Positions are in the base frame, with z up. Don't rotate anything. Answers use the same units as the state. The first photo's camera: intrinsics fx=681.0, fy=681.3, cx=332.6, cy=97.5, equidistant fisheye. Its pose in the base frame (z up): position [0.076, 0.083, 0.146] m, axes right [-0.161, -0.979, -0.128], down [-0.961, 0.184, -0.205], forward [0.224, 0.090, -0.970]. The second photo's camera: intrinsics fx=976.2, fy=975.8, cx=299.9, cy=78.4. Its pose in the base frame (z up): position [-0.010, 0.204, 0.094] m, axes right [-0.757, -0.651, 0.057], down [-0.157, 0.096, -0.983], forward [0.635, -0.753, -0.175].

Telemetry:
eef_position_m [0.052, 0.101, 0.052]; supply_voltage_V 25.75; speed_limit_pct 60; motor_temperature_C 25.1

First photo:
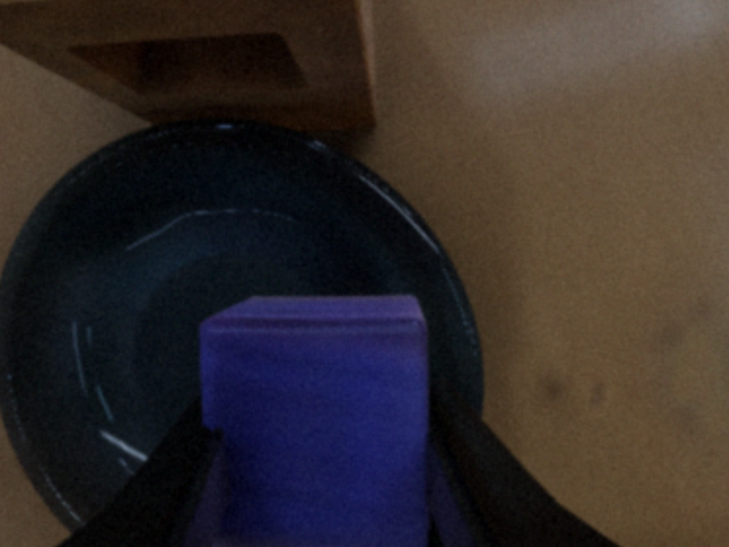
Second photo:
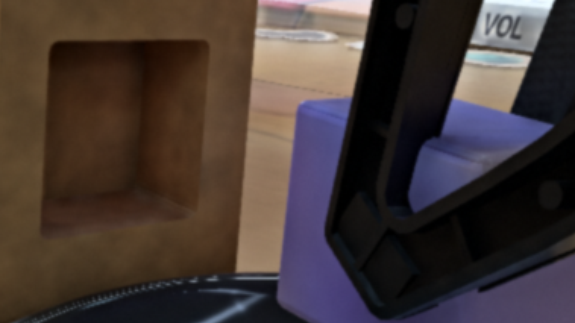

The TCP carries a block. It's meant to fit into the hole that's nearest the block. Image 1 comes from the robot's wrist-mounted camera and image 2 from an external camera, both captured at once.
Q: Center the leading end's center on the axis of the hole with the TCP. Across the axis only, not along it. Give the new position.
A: [0.054, 0.117, 0.055]

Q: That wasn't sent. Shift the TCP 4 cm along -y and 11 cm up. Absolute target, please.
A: [0.052, 0.061, 0.162]
